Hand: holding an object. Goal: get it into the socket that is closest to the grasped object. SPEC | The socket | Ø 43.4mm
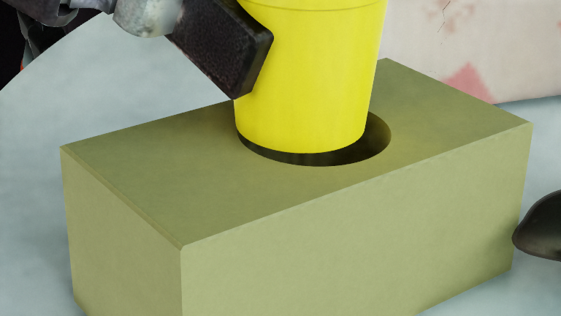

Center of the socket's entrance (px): (314, 130)
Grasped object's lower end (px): (300, 124)
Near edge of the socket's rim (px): (313, 166)
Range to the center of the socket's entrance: 26.6 cm
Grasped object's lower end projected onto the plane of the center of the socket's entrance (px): (300, 126)
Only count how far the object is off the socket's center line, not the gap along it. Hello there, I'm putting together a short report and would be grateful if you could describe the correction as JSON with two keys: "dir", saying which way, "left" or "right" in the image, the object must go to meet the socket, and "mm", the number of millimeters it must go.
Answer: {"dir": "right", "mm": 4.0}
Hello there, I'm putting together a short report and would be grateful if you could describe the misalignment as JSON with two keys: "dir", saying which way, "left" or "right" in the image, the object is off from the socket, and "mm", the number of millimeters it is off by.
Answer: {"dir": "left", "mm": 4.0}
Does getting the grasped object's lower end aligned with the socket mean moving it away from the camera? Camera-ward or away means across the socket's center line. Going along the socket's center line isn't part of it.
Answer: No
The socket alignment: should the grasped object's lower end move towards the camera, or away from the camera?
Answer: Towards
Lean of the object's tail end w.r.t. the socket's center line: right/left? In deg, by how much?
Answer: Right, 1°
